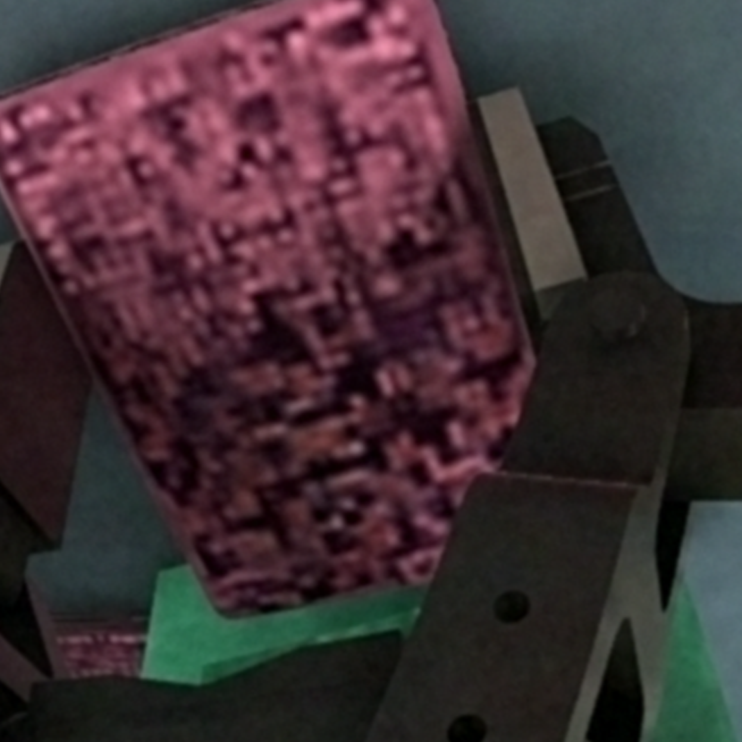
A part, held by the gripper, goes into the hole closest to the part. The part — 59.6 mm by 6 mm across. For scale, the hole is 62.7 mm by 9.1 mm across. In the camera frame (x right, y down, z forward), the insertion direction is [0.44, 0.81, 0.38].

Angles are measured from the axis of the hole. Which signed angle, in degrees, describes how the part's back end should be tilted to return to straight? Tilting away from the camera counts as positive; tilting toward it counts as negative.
-3°

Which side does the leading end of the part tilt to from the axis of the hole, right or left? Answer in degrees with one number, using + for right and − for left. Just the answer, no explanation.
-7

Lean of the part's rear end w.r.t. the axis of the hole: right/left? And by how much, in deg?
Right, 7°

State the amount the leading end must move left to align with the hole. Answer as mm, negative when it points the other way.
10.2

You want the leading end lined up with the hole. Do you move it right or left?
Left

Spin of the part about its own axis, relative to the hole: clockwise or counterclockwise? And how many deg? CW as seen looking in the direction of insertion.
Clockwise, 1°

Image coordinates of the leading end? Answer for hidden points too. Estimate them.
x=399, y=576

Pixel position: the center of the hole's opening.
x=367, y=643

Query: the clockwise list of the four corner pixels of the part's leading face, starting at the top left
x=228, y=597, x=578, y=519, x=584, y=545, x=223, y=622

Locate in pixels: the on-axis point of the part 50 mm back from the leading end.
x=294, y=312

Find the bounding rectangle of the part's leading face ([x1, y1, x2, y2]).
[223, 519, 584, 622]

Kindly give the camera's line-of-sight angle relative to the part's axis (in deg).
48°

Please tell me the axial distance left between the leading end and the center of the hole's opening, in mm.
12.5 mm

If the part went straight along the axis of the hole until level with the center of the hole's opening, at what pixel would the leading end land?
x=426, y=620

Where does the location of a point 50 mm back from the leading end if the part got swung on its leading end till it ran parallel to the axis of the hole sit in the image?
x=259, y=341
